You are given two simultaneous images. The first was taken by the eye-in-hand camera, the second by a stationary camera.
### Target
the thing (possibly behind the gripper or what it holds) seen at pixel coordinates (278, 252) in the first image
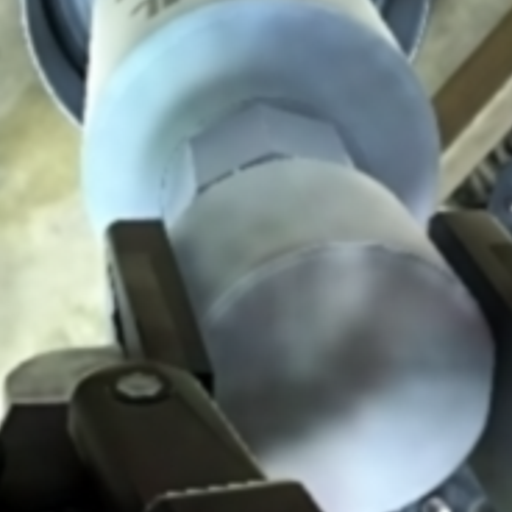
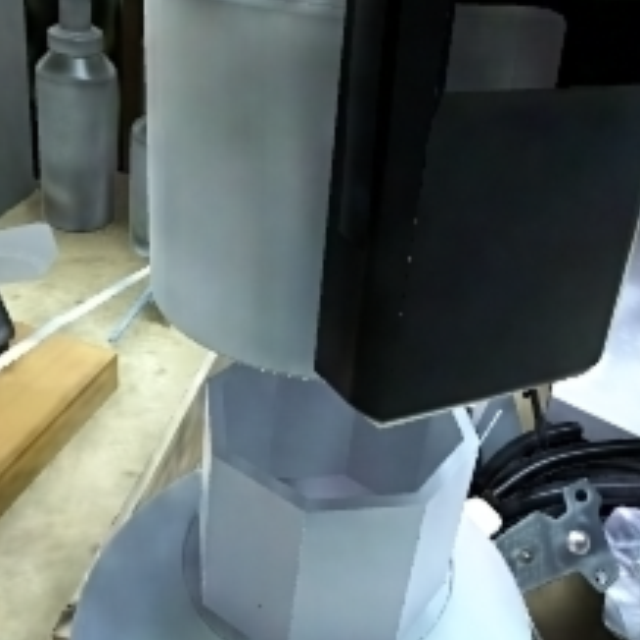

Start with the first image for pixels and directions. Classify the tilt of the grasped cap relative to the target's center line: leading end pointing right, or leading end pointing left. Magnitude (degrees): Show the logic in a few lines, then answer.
Leading end at (287, 288)
20 mm back along its center line: (326, 367)
If it were straight, that would be at (306, 368)
The difference has a component of 19.2 px right
At about 9.8 px/mm, that's 19.2 / 9.8 = 2.0 mm
Its back end leans asin(2.0 / 20) = 6° that way, so its leading end points left
Answer: Left, 6 degrees
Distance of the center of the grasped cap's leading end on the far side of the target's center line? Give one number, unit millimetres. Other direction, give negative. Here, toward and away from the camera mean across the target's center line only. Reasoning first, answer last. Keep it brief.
The first image: leading end at (287, 288), target at (278, 252)
The second image: leading end at (345, 282), target at (342, 410)
Let g be the gap along the axis, d the offset away from the first image's camera, and s the offset to the right in the first image
s ≈ 0.1 mm
In the first image it looks 4.3 mm out along the axis: 0.41 g + 0.91 d = 4.3
In the second image it looks 10.8 mm out along the axis: 0.77 g + 0.46 d + 0.43 s = 10.8
Solving: g = 15.3 mm, d = -2.1 mm
Answer: -2.1
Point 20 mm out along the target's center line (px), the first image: (295, 322)
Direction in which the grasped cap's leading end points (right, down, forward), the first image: [0.00, -0.37, 0.93]
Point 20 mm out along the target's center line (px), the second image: (370, 227)
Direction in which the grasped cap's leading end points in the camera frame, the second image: [-0.10, 0.91, 0.41]
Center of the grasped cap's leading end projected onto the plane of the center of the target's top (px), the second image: (325, 418)
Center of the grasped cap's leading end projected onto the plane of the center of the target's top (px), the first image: (275, 238)
